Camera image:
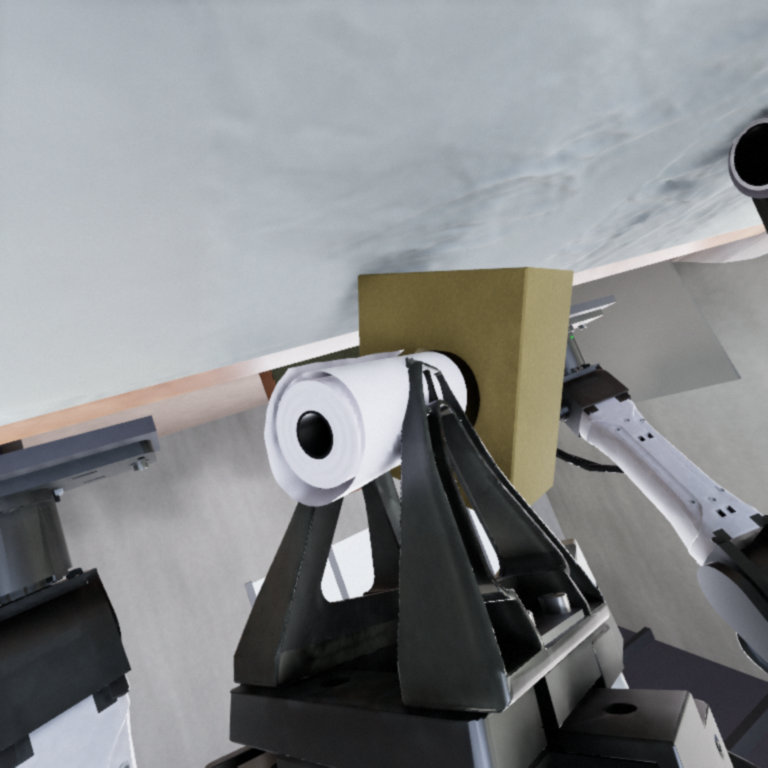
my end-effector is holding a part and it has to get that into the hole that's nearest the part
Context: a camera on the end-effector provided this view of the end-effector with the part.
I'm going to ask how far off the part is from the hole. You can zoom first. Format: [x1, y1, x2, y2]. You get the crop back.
[200, 250, 530, 580]
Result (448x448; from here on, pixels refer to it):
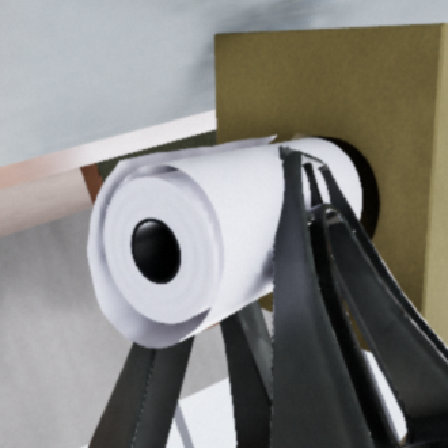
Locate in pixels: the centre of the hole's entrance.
(318, 205)
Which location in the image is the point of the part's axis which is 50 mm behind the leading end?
(173, 248)
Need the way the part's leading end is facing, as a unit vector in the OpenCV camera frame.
[0.55, -0.14, 0.82]
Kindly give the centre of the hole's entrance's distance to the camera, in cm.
15.1 cm
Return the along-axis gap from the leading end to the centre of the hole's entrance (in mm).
7.2 mm
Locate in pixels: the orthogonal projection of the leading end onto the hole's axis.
(302, 210)
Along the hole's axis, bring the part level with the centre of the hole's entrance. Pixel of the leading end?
(314, 198)
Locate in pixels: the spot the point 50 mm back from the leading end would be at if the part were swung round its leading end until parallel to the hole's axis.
(144, 253)
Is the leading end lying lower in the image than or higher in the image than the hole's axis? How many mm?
higher, 2.1 mm
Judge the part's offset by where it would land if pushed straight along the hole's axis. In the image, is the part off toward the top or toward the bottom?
Top
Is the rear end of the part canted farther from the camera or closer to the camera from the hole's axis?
closer
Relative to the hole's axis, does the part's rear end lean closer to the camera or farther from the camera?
closer
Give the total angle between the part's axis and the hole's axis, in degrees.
9.9°
